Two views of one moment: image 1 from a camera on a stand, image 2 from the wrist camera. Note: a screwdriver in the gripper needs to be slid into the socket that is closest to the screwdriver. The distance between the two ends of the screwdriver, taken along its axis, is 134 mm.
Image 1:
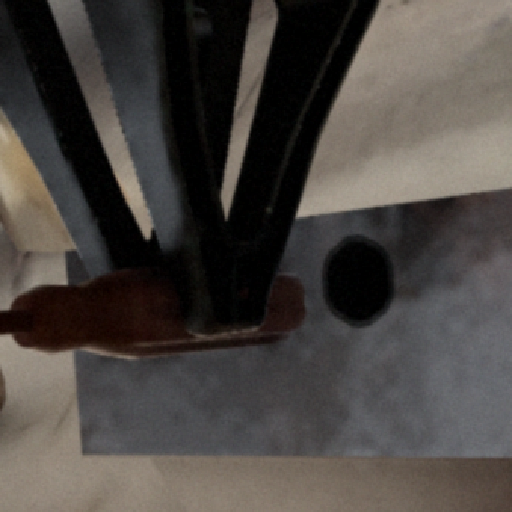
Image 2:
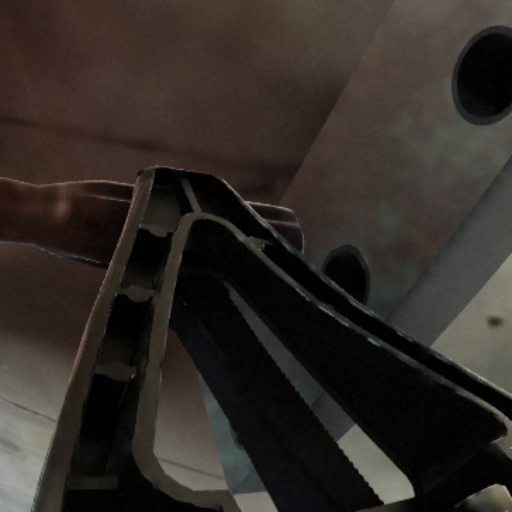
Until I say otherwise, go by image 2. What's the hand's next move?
Move the screwdriver 6.8 mm down in the image and 2.2 mm farther from the camera. Then slide it straight in.
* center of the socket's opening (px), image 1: x=357, y=281
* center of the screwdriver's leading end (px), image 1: x=283, y=303
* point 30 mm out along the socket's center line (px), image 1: x=247, y=286
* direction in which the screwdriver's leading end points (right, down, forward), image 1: [0.51, -0.04, 0.86]
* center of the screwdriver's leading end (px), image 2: x=290, y=247
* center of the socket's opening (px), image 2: x=342, y=288
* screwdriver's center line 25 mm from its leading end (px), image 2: x=160, y=232
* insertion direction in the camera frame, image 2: [0.85, 0.17, 0.49]
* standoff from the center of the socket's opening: 14.2 mm
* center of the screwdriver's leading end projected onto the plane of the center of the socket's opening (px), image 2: x=352, y=254
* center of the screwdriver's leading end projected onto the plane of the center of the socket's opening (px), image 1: x=332, y=299

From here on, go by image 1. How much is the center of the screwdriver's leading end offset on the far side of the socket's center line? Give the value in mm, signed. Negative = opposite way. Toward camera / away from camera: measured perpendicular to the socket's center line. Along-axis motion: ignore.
6.3

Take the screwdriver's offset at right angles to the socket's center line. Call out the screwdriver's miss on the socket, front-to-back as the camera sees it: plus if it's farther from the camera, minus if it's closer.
+6.3 mm
